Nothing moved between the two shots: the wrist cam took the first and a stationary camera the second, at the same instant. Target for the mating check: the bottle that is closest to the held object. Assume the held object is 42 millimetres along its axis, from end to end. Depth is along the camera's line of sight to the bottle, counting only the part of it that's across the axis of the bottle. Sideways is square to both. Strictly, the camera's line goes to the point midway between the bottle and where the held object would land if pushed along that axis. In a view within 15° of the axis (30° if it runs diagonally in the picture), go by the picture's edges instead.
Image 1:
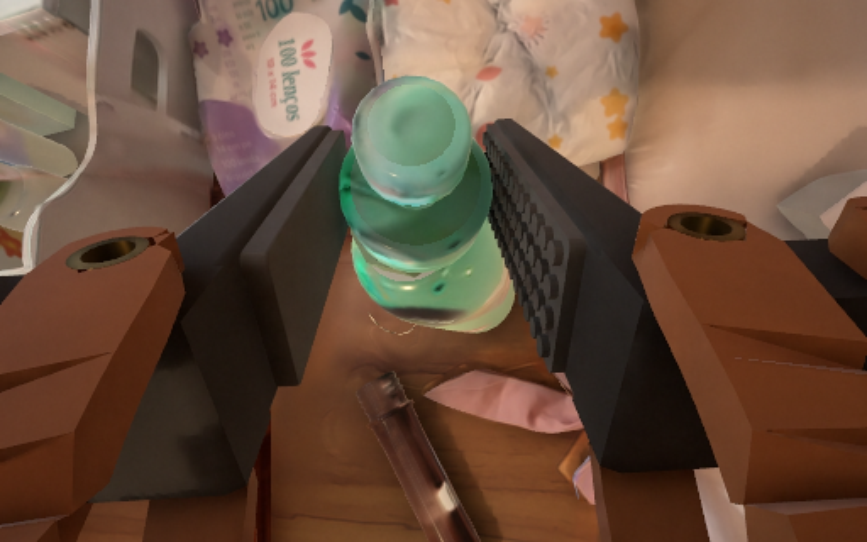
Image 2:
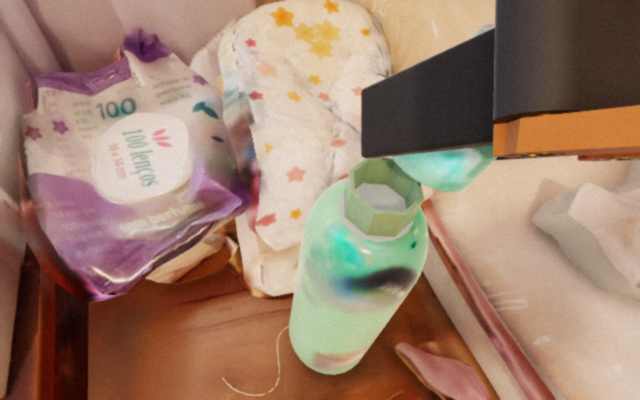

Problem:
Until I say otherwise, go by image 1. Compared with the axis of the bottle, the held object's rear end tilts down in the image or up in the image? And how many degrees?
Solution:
0°
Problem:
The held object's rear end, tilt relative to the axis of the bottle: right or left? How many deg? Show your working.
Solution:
Leading end at [417, 207]
30 mm back along its center line: [413, 157]
If it were straight, that would be at [373, 159]
The difference has a component of 38.4 px right
At about 5.19 px/mm, that's 38.4 / 5.19 = 7.4 mm
Its rear end leans asin(7.4 / 30) = 14° that way, so its leading end points left
Final answer: 14° right
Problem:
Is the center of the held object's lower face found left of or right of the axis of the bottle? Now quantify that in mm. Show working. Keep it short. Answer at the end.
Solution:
Leading end at [417, 207], bottle at [394, 222]
Gap along the axis ≈ 14.6 mm
Pushed straight on, it lands at [431, 222]
Its miss has a component of 36.7 px right
Scale that way ≈ 3.35 px/mm
Offset = 36.7 / 3.35 = 11.0 mm
Final answer: 11.0 mm right
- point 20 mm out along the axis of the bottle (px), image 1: [368, 201]
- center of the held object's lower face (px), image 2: [428, 154]
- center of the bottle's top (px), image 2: [386, 184]
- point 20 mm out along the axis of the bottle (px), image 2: [401, 144]
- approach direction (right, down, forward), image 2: [-0.11, 0.60, 0.79]
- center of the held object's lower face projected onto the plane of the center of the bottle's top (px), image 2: [414, 181]
